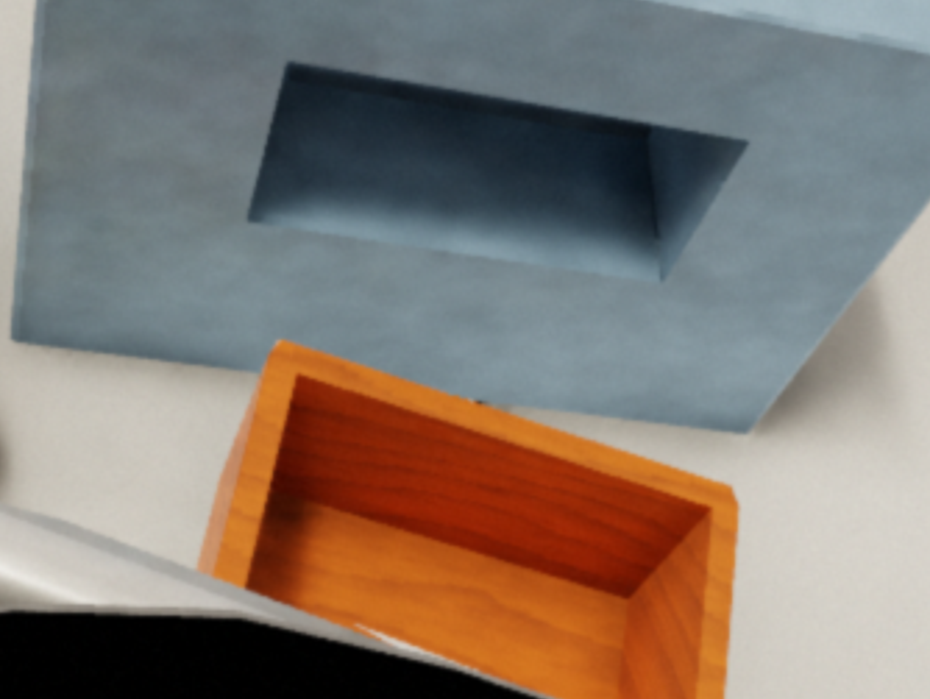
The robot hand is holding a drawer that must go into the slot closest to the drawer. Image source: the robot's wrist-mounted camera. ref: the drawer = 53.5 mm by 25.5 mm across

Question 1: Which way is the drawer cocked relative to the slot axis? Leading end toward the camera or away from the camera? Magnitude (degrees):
Away, 4°
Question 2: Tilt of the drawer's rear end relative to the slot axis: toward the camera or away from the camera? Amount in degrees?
Toward, 4°
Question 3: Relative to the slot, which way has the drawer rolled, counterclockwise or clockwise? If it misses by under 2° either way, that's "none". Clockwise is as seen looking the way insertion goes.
Clockwise
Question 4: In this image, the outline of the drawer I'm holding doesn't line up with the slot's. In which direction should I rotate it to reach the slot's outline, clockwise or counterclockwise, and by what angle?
Counterclockwise, 3°.
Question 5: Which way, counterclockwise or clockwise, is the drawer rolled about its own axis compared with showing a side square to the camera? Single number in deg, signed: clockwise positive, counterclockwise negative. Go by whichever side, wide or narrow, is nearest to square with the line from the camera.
14
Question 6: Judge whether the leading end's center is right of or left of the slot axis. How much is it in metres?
Left, 0.0038 m
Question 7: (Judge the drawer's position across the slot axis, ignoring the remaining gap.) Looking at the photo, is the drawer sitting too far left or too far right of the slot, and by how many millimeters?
Too far left, 3.8 mm
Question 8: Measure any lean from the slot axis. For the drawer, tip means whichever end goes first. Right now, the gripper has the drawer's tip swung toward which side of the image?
Right
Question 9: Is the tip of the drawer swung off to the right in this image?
Yes.
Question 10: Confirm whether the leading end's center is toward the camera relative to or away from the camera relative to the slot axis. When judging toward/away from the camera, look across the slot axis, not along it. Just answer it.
Away
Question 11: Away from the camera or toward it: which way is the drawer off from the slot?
away
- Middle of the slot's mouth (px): (492, 182)
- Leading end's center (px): (476, 469)
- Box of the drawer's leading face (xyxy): [229, 333, 737, 584]
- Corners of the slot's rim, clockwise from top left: (287, 61), (750, 141), (662, 283), (246, 221)
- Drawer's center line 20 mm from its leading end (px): (450, 621)
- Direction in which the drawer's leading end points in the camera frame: [0.15, -0.86, 0.48]
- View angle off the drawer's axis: 55°
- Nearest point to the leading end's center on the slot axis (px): (508, 444)
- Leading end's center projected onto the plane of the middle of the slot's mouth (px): (462, 210)
